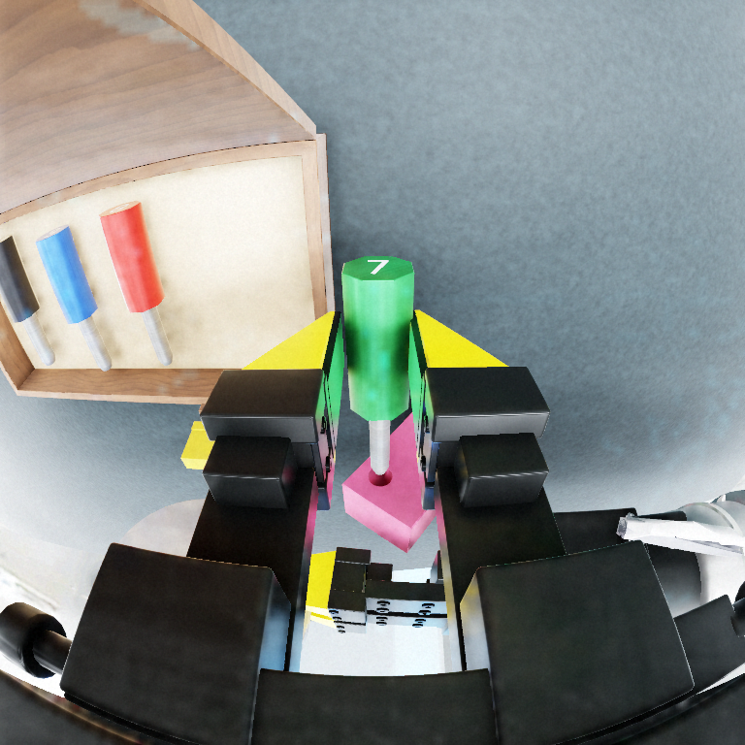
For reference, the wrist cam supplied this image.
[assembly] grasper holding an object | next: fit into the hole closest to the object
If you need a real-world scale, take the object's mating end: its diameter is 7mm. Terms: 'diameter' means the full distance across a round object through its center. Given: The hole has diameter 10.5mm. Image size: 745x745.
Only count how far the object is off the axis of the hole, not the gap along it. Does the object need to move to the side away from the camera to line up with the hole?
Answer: Yes
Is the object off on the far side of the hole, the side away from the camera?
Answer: No
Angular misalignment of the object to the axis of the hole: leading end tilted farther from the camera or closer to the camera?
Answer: closer
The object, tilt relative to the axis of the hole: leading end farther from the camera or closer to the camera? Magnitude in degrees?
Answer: closer, 4°
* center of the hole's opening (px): (380, 476)
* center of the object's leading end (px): (380, 471)
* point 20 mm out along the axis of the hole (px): (380, 447)
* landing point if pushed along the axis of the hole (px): (379, 493)
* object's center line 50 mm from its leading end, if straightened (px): (381, 370)
